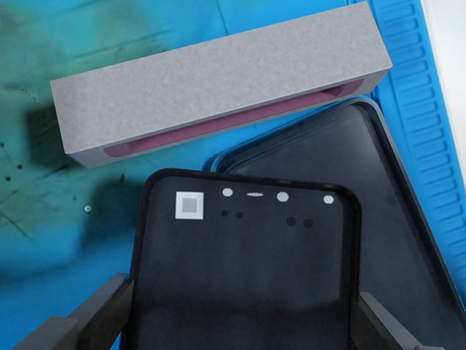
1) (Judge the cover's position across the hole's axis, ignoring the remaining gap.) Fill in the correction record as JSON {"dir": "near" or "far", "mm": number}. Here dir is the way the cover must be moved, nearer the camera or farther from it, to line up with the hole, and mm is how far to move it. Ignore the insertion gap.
{"dir": "near", "mm": 4}
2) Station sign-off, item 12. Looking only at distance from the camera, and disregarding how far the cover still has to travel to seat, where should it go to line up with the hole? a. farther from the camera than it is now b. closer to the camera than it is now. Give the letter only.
b
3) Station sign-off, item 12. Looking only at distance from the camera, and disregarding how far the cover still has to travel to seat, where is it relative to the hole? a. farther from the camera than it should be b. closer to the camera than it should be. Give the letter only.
a
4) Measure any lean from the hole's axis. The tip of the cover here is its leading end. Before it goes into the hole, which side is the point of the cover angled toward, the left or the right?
It's angled toward the right.
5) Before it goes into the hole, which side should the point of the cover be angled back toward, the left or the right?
It should be angled back toward the left.
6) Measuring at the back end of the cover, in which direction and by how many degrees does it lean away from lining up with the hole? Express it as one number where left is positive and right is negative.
+22°
